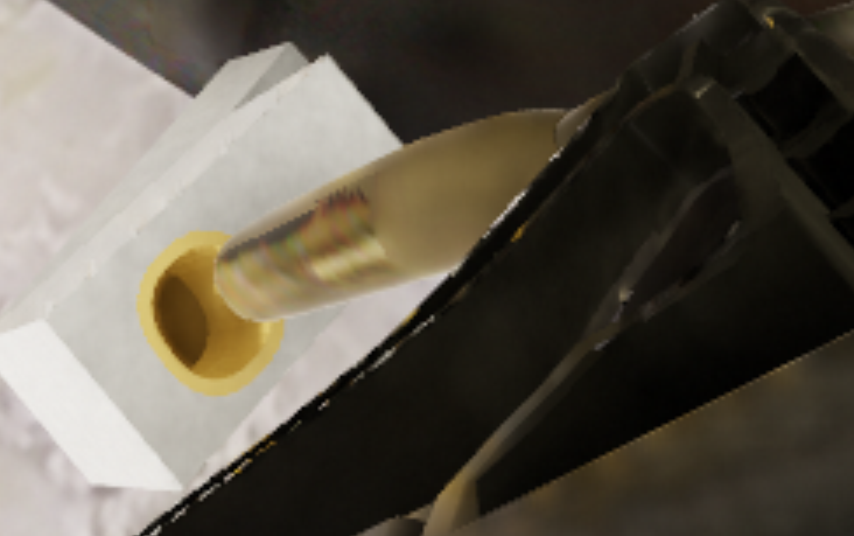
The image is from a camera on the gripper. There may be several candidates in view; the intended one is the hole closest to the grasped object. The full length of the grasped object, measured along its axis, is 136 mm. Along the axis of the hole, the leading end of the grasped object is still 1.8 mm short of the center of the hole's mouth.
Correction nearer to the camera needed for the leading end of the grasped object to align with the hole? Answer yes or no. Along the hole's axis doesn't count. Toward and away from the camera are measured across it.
Yes

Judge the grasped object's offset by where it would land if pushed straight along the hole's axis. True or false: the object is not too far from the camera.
False

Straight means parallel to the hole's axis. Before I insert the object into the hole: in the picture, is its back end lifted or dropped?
Lifted

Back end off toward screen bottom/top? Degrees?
Toward screen top, 2°

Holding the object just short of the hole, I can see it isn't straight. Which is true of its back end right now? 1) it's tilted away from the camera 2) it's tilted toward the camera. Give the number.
1

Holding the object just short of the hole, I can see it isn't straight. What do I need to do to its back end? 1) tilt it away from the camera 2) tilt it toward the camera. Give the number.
2

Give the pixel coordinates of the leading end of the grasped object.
(248,276)

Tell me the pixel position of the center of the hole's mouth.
(212,311)

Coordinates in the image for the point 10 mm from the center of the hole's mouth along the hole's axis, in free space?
(239,303)

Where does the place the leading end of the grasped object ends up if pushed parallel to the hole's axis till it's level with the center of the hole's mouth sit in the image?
(243,278)

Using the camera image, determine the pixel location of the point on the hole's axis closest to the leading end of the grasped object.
(217,309)
